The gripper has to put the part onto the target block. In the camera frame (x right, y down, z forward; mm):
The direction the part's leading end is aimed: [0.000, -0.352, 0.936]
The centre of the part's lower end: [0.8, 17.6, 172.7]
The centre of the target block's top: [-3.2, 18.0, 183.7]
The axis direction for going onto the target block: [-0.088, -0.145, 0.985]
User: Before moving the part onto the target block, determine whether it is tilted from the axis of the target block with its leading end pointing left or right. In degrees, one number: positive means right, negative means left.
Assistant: +5

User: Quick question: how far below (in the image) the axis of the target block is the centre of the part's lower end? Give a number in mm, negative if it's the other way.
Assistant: -2

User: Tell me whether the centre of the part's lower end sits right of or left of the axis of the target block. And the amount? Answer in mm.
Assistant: right, 3 mm

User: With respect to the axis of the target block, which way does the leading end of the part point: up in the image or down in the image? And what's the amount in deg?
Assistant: up, 12°
